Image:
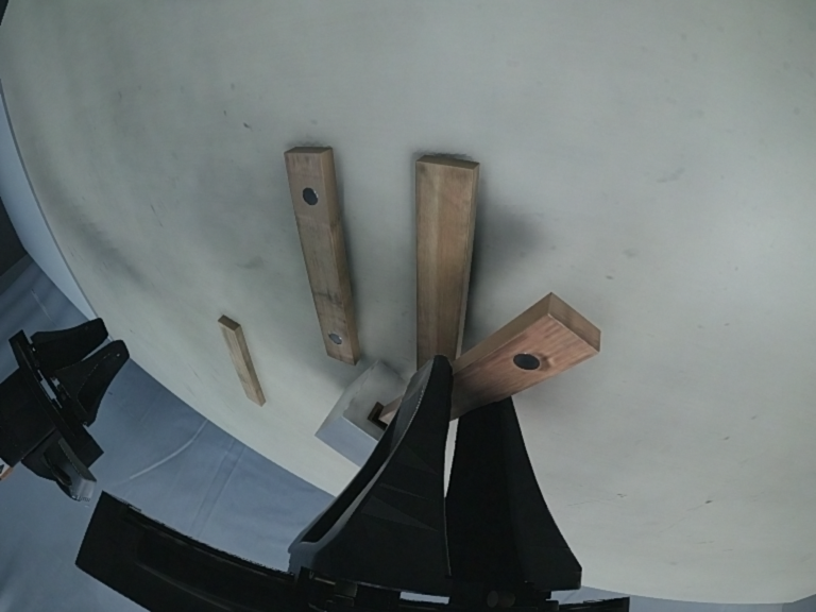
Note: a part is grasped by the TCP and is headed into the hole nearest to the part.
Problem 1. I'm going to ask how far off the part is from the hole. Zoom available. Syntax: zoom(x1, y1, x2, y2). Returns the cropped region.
zoom(330, 360, 440, 470)
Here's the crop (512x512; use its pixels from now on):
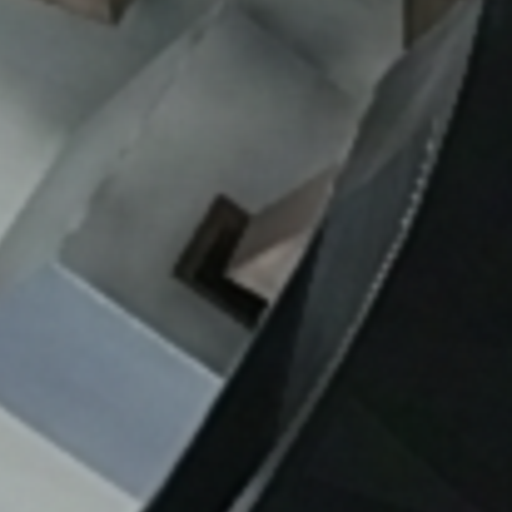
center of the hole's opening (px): (288, 299)
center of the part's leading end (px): (313, 288)
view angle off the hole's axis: 29°
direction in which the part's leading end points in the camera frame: [-0.40, 0.46, 0.79]
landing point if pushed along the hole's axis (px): (289, 300)
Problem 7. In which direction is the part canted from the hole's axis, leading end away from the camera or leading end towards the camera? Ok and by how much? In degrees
5° away
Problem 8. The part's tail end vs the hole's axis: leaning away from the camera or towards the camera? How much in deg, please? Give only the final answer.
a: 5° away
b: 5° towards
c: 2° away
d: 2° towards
b
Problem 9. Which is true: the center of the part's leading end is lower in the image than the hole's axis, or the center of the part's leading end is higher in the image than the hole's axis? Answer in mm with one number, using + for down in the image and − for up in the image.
0.1
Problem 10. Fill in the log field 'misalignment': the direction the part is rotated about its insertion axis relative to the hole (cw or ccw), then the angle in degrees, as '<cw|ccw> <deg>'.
ccw 5
